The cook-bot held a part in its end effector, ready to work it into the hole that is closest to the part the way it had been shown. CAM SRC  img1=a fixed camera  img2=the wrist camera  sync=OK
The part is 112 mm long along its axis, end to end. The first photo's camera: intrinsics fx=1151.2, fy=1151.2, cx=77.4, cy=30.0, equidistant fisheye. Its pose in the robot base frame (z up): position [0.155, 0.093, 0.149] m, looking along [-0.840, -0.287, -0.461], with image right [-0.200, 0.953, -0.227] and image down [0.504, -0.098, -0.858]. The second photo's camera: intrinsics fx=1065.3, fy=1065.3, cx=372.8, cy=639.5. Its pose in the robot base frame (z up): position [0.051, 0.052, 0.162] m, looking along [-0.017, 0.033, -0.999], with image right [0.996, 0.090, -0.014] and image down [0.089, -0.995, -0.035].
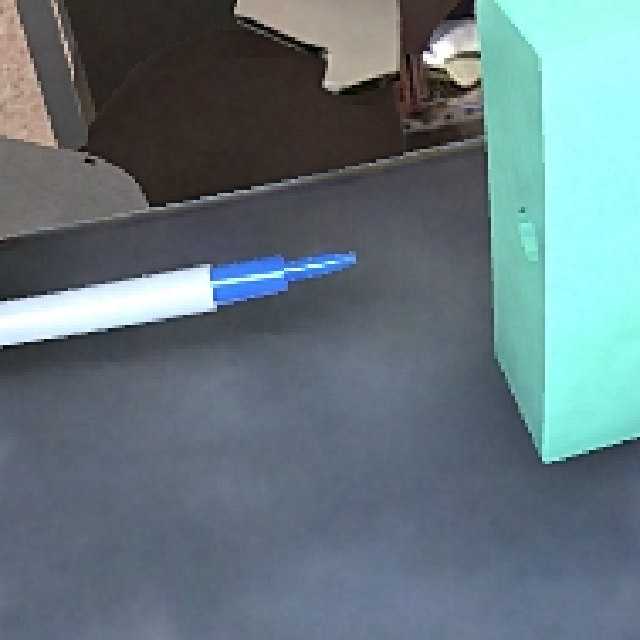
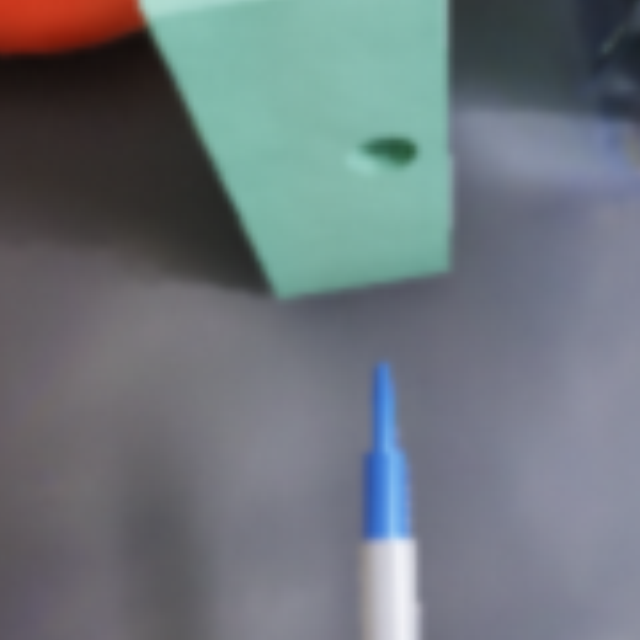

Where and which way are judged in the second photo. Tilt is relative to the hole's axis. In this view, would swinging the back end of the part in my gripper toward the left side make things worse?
Yes

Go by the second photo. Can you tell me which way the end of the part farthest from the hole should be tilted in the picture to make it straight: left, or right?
Right

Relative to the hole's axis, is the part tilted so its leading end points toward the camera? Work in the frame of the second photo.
Yes

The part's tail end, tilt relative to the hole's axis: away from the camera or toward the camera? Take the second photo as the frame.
Away
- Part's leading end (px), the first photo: (355, 257)
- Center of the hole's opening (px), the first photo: (528, 234)
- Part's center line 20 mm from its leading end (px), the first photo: (198, 289)
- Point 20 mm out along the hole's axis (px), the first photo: (372, 272)
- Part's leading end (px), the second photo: (381, 364)
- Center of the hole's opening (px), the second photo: (382, 156)
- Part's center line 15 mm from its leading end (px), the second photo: (386, 512)
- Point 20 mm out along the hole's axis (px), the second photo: (409, 347)
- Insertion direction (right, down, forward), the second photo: [-0.14, -0.99, 0.04]
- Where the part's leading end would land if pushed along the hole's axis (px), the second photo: (353, 159)
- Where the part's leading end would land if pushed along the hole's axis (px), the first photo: (520, 218)

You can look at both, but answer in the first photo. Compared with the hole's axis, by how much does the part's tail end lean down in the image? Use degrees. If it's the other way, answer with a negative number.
-1
